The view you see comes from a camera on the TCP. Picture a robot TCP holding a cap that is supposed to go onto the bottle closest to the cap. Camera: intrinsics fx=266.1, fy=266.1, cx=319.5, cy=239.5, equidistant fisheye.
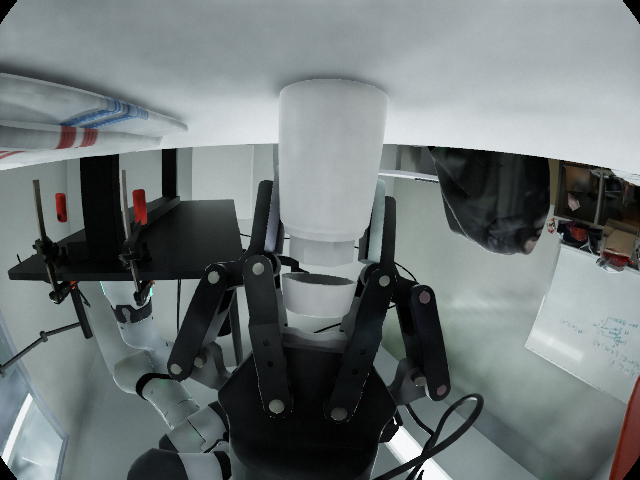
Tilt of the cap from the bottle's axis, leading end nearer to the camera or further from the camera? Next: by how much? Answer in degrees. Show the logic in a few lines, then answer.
Leading end at (319, 278)
10 mm back along its center line: (317, 301)
If it were straight, that would be at (318, 299)
The difference has a component of 2.7 px nearer to the camera
At about 1.05 px/mm, that's 2.7 / 1.05 = 2.6 mm
Its rear end leans asin(2.6 / 10) = 15° that way, so its leading end points further from the camera
=> 15 degrees further
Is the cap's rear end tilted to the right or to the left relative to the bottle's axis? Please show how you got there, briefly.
Leading end at (319, 278)
10 mm back along its center line: (317, 301)
If it were straight, that would be at (318, 299)
The difference has a component of 0.8 px to the left
At about 2.28 px/mm, that's 0.8 / 2.28 = 0.4 mm
Its rear end leans asin(0.4 / 10) = 2° that way, so its leading end points to the right
=> left
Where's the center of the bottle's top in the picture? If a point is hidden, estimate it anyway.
(322, 255)
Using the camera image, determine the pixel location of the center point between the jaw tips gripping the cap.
(329, 173)
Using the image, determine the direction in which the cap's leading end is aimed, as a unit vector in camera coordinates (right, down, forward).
[0.10, -1.00, 0.00]
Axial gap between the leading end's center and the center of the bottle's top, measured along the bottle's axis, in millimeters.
10.0 mm
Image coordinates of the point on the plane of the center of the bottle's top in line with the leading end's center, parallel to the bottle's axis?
(320, 256)
